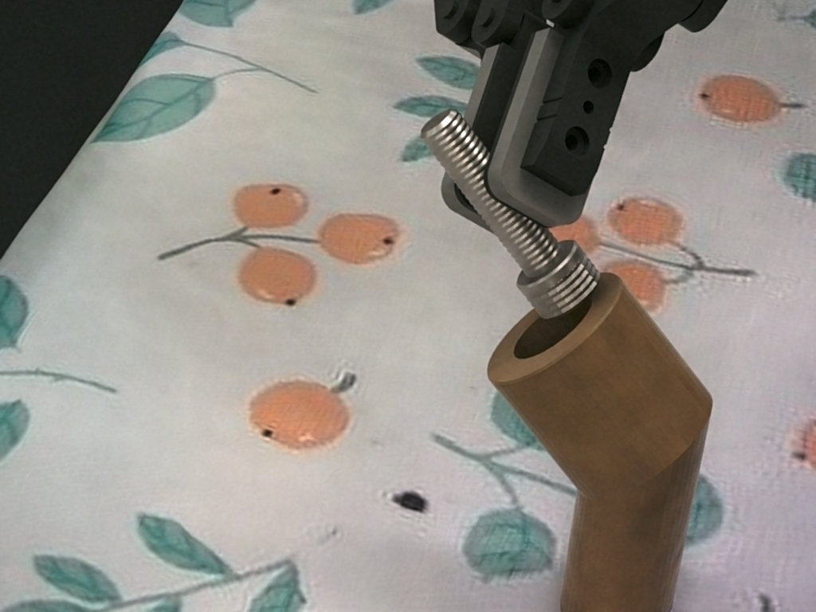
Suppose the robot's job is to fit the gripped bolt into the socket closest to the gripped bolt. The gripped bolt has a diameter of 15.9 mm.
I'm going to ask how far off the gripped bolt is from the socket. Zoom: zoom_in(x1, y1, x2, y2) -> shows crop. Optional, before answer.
zoom_in(350, 80, 750, 480)
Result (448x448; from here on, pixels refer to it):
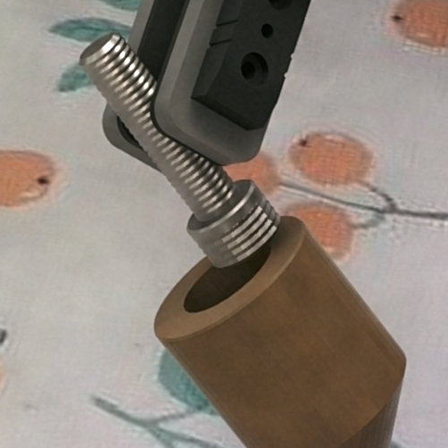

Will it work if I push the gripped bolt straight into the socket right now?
No. Move the gripped bolt 7.1 mm to the left and 2.8 mm nearer to the camera. Then push it straight in.

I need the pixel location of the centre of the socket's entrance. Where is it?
[227, 276]

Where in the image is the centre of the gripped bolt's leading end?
[248, 243]

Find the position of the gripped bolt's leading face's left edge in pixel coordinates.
[215, 269]

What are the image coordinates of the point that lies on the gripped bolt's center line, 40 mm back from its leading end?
[126, 84]

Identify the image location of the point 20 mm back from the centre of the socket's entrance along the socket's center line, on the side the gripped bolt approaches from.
[165, 198]

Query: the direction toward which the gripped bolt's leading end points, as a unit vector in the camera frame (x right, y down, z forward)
[0.59, 0.74, 0.30]

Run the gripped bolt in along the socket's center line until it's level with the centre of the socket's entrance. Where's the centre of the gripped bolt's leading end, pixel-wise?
[253, 249]

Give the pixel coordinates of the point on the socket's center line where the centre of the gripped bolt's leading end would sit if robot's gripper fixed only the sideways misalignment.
[222, 270]

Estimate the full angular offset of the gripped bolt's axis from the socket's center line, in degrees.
1 degree
